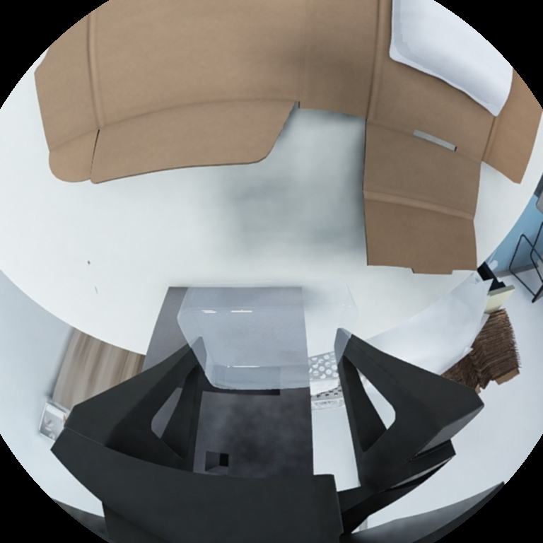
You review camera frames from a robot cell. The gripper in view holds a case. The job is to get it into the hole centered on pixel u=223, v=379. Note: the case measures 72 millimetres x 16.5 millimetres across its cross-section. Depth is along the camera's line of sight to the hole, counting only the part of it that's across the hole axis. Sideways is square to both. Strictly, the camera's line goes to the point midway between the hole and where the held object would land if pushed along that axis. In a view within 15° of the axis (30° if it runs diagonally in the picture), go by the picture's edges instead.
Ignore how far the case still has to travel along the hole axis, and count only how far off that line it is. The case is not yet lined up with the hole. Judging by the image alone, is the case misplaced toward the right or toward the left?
Toward the right
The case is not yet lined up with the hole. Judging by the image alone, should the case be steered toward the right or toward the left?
Toward the left
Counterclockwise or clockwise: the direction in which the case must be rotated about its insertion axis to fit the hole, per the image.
clockwise
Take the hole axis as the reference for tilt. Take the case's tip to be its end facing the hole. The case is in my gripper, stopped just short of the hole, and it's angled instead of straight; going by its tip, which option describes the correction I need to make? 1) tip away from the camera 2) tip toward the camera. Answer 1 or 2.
1
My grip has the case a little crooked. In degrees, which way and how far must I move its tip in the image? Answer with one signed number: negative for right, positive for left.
-4°
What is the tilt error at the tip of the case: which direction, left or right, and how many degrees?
Left, 4°
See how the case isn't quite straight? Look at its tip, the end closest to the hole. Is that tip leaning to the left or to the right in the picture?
Left
